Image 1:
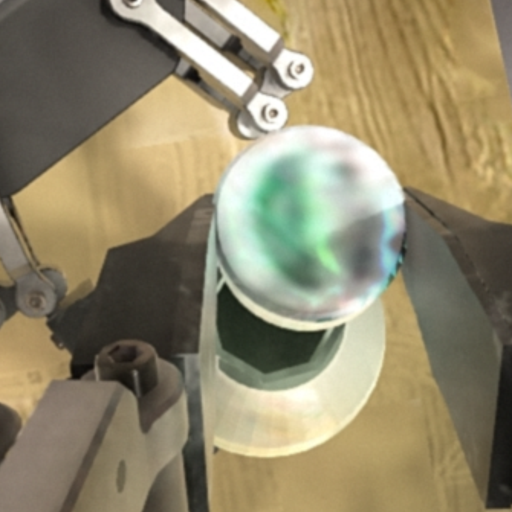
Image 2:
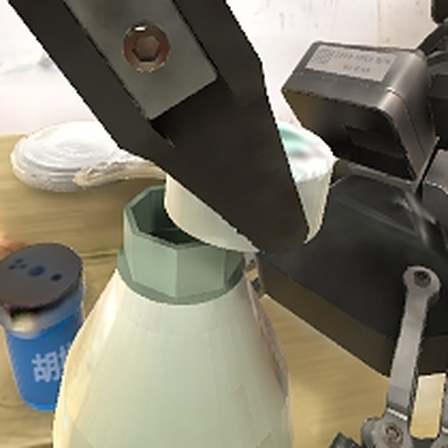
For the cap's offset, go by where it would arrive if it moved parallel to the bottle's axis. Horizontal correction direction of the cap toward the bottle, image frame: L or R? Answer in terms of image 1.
L

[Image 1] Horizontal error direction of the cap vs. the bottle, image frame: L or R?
R

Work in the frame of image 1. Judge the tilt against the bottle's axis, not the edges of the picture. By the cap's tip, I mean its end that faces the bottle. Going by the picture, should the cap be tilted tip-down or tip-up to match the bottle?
tip-up

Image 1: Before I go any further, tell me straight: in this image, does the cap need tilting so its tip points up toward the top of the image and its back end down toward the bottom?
Yes

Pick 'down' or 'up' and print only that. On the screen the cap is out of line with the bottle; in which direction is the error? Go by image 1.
up

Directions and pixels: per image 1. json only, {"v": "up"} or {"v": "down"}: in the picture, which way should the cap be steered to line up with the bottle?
{"v": "down"}

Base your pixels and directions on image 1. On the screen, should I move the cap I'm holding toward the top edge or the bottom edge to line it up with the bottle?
bottom
